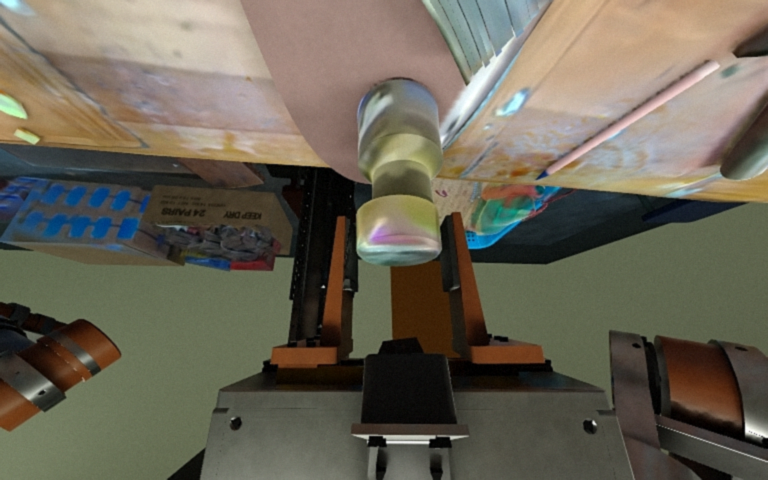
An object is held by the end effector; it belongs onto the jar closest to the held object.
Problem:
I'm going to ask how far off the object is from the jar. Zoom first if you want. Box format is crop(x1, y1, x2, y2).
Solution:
crop(330, 140, 480, 290)
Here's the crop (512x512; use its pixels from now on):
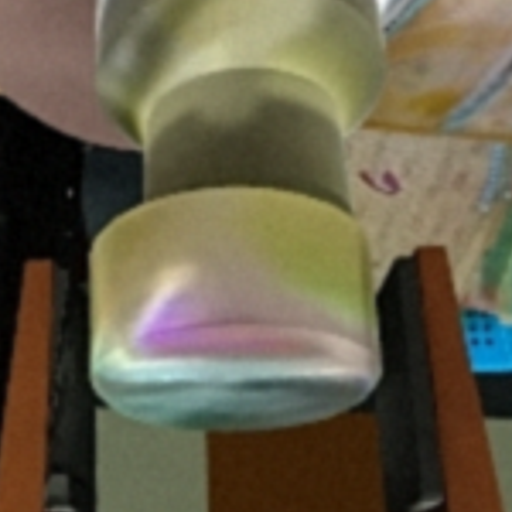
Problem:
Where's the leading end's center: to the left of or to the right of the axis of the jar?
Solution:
Left
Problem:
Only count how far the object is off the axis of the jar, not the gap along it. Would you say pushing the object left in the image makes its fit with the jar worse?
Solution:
Yes
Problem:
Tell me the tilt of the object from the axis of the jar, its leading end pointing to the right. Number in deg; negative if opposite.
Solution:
0
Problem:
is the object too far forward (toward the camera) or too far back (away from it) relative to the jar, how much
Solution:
too far forward, 7.6 mm
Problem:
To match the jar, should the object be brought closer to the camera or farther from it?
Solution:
Farther
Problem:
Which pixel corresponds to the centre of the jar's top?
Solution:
(248, 232)
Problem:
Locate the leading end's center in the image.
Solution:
(229, 266)
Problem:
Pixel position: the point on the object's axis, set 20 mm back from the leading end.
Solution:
(234, 378)
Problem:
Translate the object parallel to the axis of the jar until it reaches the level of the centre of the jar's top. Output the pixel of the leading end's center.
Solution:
(227, 212)
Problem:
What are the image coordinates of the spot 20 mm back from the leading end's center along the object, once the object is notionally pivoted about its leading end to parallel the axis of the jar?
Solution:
(234, 378)
